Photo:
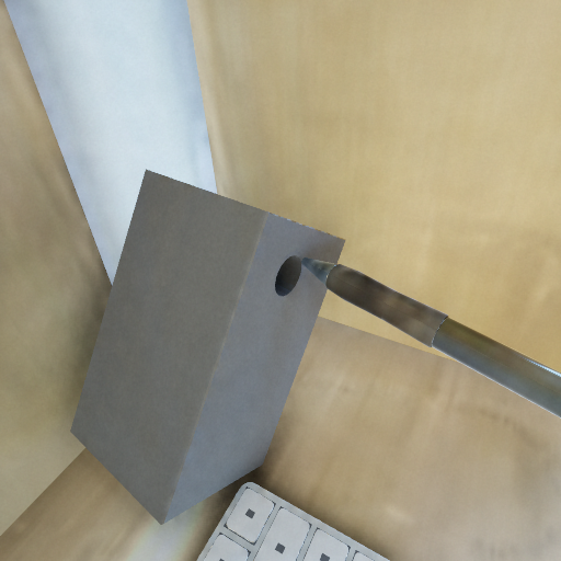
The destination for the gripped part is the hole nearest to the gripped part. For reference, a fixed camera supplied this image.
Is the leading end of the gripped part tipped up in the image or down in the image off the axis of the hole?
Up

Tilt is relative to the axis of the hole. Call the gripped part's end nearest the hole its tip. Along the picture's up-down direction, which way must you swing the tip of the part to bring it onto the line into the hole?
Downward

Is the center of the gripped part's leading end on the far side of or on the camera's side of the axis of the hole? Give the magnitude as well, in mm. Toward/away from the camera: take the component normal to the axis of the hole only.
Far side, 2 mm

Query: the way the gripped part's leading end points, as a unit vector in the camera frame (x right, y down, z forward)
[-0.74, -0.43, 0.52]

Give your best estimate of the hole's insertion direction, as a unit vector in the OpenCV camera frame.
[-0.79, -0.36, 0.50]

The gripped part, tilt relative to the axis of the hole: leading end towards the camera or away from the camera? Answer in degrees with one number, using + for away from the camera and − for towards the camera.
1.3

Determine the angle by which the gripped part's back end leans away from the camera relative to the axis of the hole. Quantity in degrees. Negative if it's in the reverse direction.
-1.3

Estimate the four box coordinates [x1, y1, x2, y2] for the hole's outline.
[275, 255, 301, 296]

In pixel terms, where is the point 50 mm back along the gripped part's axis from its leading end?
(440, 331)

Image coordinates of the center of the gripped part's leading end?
(303, 260)

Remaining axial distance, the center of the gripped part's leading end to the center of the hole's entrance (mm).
2 mm

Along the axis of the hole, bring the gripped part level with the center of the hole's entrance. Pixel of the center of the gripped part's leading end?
(298, 258)

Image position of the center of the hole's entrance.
(288, 276)
